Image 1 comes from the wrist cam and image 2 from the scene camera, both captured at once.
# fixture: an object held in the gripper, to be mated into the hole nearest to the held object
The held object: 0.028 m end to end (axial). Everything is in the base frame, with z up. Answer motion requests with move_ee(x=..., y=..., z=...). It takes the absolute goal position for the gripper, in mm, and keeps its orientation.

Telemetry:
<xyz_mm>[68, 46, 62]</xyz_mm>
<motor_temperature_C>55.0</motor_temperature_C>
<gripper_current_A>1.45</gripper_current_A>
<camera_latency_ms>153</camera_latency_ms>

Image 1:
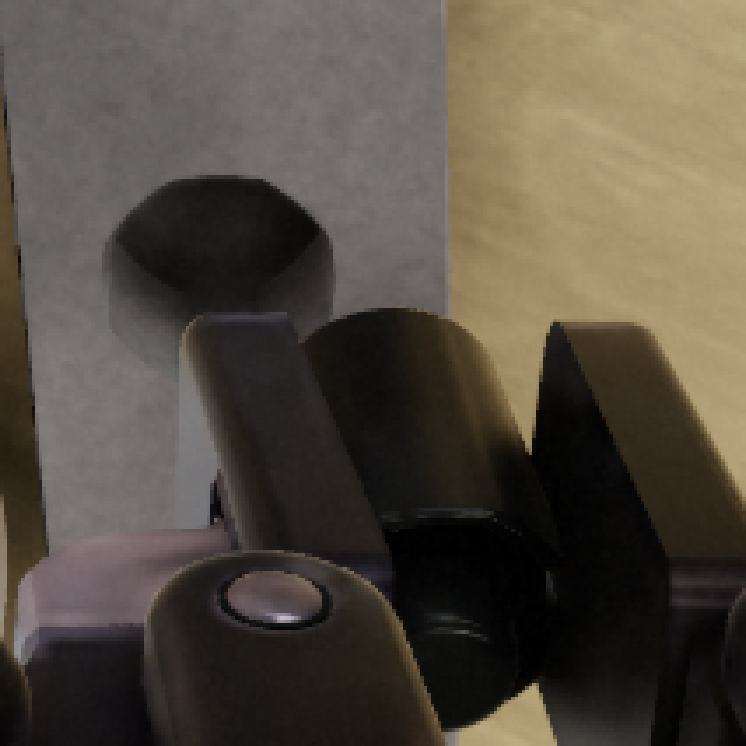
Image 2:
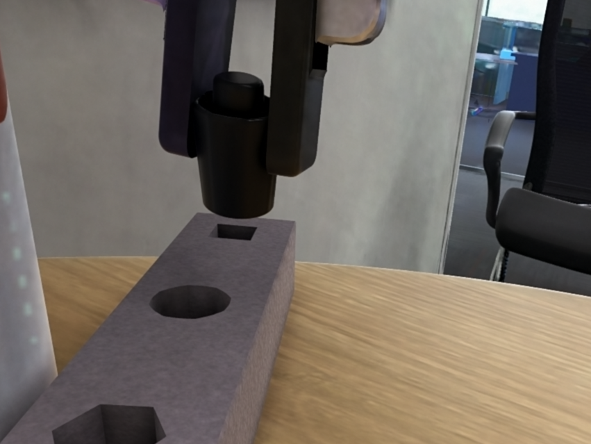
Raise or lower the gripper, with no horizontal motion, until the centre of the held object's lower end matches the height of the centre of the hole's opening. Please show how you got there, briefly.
Now at [68, 46, 62]
Move by [0, 0, -25]
x: 68 + 0 = 68
y: 46 + 0 = 46
z: 62 - 25 = 37
Final answer: move_ee(x=68, y=46, z=37)

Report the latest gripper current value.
1.45 A

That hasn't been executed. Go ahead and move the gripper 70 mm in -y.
move_ee(x=68, y=-24, z=62)
